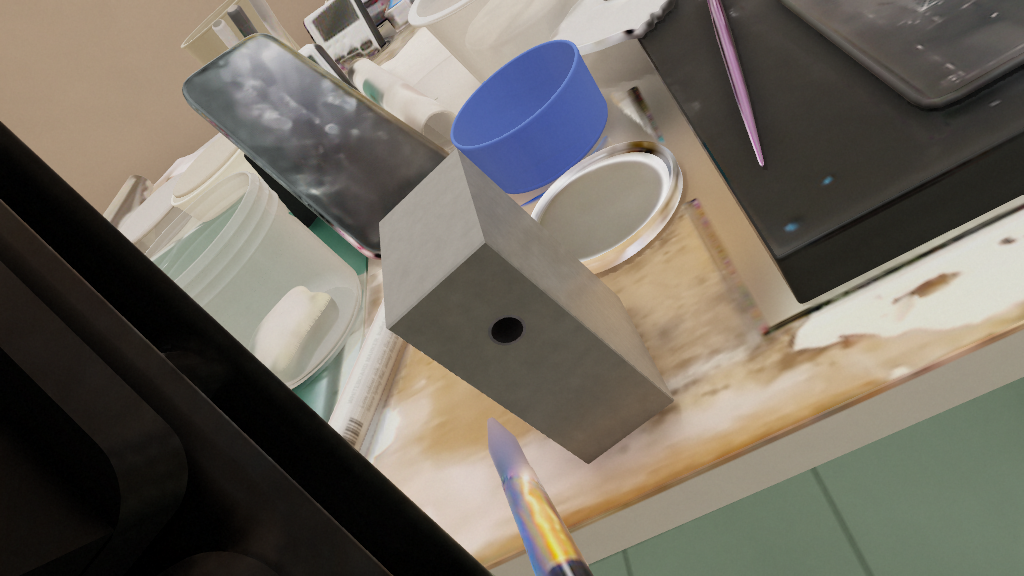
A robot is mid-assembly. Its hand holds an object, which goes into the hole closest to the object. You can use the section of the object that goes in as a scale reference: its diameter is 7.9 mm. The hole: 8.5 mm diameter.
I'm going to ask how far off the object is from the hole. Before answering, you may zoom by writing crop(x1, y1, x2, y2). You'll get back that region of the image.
crop(280, 220, 590, 530)
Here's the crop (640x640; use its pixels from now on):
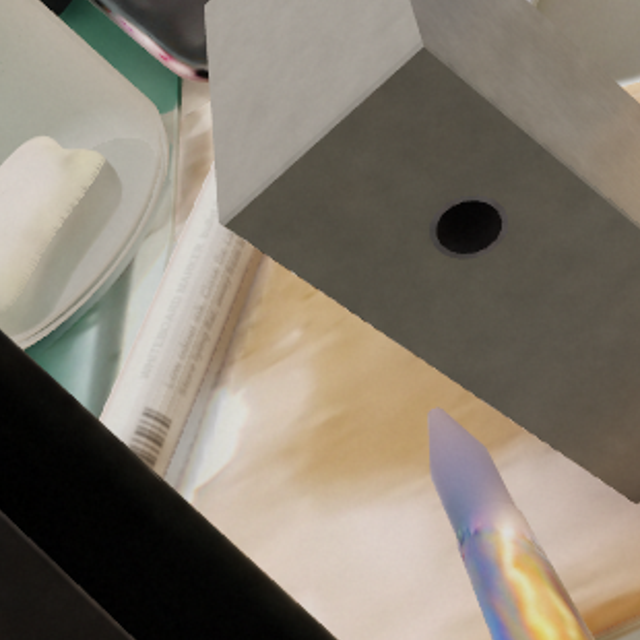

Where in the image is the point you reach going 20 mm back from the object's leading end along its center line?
[486, 522]

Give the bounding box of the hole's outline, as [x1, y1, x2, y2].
[436, 200, 501, 254]

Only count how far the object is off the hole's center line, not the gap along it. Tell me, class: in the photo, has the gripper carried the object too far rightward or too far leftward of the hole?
It has carried it too far leftward.

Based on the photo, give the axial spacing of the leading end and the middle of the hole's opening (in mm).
28.0

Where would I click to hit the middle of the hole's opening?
[469, 227]

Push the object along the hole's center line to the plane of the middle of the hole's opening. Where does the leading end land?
[401, 258]

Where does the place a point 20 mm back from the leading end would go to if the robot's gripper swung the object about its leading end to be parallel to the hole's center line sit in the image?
[468, 556]

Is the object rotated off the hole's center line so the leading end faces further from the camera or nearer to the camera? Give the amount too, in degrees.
11 degrees further

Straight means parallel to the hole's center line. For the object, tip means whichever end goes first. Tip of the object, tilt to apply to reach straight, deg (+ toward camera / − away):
11°

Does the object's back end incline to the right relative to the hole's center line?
yes

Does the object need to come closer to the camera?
Yes.

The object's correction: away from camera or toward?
Toward the camera.
